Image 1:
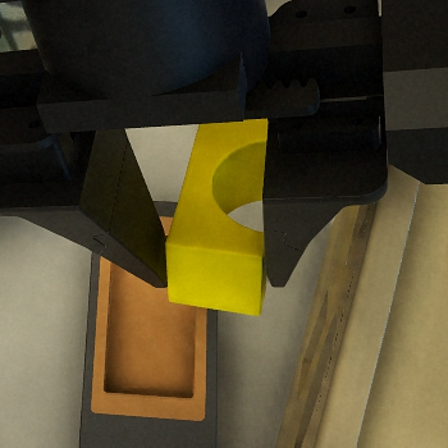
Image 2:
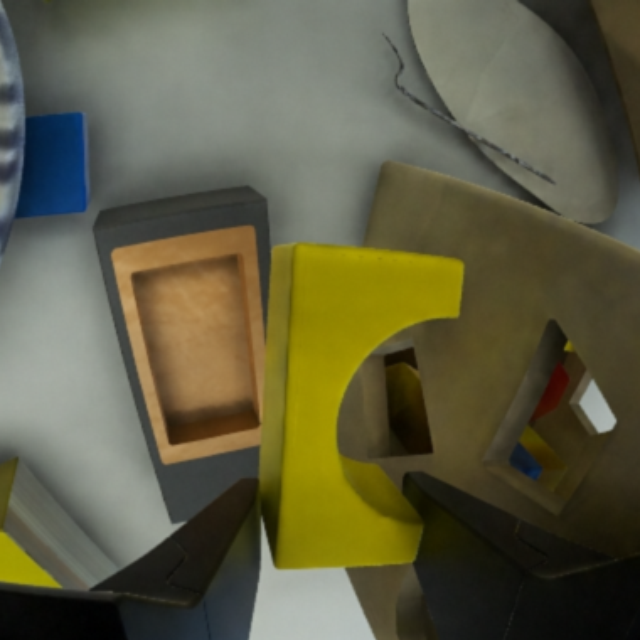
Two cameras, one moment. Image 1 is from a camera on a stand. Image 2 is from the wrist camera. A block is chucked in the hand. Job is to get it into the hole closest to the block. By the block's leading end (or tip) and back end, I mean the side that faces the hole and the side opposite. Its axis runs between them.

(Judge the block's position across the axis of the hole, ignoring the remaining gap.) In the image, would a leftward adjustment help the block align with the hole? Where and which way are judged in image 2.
Yes
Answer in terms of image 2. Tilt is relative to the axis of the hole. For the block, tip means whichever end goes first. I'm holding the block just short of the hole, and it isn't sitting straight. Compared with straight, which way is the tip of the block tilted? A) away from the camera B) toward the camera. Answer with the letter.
A
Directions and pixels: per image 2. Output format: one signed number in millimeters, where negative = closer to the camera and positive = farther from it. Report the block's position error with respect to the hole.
-5.5
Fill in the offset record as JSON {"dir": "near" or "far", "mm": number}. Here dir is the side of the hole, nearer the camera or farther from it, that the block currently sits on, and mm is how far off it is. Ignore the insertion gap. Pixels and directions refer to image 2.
{"dir": "near", "mm": 5.5}
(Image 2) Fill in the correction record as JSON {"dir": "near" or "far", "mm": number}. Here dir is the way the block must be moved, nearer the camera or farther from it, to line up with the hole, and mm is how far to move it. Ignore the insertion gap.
{"dir": "far", "mm": 5.5}
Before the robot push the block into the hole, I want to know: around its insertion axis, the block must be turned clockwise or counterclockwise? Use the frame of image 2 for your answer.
Counterclockwise
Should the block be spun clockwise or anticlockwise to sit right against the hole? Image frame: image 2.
anticlockwise
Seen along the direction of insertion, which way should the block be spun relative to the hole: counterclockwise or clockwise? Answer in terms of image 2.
It should be spun counterclockwise.
